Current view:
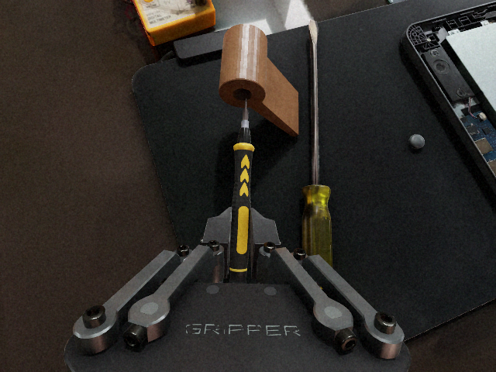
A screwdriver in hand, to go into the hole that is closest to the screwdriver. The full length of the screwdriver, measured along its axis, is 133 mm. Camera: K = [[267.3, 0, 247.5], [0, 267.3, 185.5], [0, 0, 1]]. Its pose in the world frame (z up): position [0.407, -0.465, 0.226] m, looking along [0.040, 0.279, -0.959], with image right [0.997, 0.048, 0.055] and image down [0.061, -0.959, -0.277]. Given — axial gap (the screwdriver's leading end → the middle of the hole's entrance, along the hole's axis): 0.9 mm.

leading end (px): (246, 98)
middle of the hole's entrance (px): (242, 94)
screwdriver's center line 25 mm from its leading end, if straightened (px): (244, 130)
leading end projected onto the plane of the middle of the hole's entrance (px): (246, 97)
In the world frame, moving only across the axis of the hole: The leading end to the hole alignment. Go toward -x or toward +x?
-x
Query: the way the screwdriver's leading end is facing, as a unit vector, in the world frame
[-0.01, 0.98, 0.20]
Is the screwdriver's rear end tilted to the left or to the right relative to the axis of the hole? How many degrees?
0.7° right
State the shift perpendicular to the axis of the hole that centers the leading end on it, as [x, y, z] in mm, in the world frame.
[-3.0, 0.0, 2.5]
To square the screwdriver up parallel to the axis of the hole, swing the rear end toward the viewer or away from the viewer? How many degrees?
11.6° toward
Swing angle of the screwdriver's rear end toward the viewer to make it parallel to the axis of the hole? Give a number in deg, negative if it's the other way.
11.6
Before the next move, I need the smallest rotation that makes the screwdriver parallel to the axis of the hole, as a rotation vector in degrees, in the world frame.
[-12, 0, -1]
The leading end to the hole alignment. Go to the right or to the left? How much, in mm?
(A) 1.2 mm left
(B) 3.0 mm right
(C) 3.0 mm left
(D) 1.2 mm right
C
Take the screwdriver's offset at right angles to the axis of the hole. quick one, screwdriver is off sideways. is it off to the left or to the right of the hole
to the right
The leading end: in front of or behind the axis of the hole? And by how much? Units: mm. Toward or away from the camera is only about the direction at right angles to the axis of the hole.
2.5 mm behind
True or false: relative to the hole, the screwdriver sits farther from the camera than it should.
True
